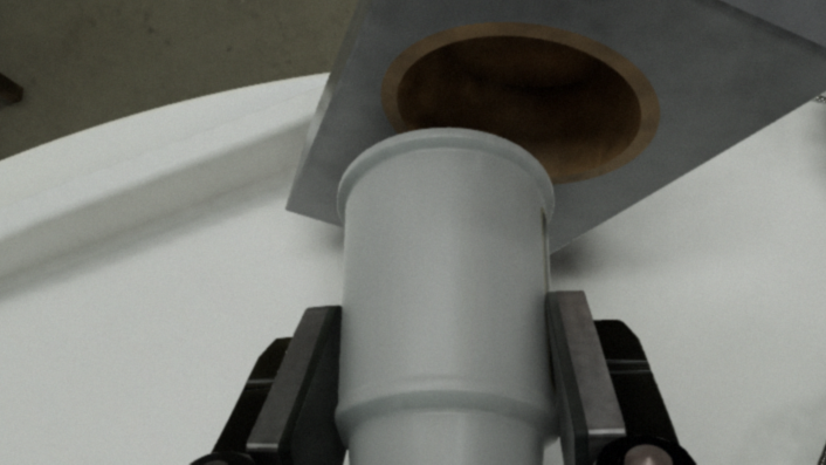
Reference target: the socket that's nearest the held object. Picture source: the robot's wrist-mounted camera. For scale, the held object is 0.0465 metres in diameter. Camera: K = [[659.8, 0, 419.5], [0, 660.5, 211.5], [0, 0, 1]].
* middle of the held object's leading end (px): (444, 202)
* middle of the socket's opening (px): (514, 118)
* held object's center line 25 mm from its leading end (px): (445, 302)
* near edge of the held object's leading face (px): (449, 125)
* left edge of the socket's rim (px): (396, 100)
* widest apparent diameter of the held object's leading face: 215 px
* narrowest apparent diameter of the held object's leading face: 136 px
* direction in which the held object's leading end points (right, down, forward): [0.02, -0.79, 0.62]
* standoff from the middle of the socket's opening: 11.9 mm
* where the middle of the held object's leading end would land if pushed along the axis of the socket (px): (453, 156)
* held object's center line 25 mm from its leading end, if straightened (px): (424, 312)
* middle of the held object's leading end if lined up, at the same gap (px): (507, 169)
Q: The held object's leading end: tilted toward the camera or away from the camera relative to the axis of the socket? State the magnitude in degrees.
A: away, 13°
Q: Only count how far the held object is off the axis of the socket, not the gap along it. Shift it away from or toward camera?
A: Toward
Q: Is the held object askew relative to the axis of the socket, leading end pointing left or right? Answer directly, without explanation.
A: left
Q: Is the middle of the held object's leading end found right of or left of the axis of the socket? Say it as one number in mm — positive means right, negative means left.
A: -11.5
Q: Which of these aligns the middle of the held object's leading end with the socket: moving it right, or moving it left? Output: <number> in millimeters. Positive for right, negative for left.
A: 11.5
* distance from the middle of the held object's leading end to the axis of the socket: 21.8 mm
